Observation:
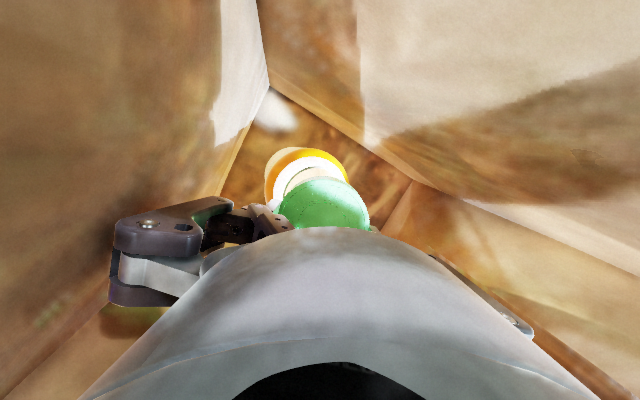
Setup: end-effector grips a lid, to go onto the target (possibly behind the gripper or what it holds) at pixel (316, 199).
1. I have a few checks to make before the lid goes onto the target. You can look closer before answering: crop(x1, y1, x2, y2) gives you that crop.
crop(240, 100, 420, 280)
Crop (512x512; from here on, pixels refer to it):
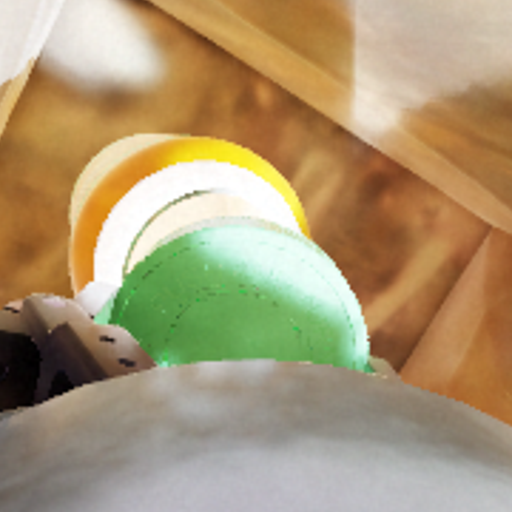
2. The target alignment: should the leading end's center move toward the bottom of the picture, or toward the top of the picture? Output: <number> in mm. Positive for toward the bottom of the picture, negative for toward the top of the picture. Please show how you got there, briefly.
Leading end at (234, 336), target at (217, 284)
Gap along the axis ≈ 21.9 mm
Pushed straight on, it lands at (218, 316)
Its miss has a component of 32.1 px toward the bottom of the picture
Scale that way ≈ 3.05 px/mm
Offset = 32.1 / 3.05 = 10.5 mm
=> -10.5
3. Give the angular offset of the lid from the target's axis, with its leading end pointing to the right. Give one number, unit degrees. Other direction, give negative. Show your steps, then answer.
Leading end at (234, 336)
10 mm back along its center line: (234, 348)
If it were straight, that would be at (242, 347)
The difference has a component of 8.4 px to the left
At about 3.58 px/mm, that's 8.4 / 3.58 = 2.3 mm
Its back end leans asin(2.3 / 10) = 13° that way, so its leading end points to the right
=> 13
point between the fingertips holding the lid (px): (231, 349)
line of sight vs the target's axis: 18°
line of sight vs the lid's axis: 19°
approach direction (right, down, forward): [-0.22, -0.22, 0.95]
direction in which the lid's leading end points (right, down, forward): [0.01, -0.24, 0.97]
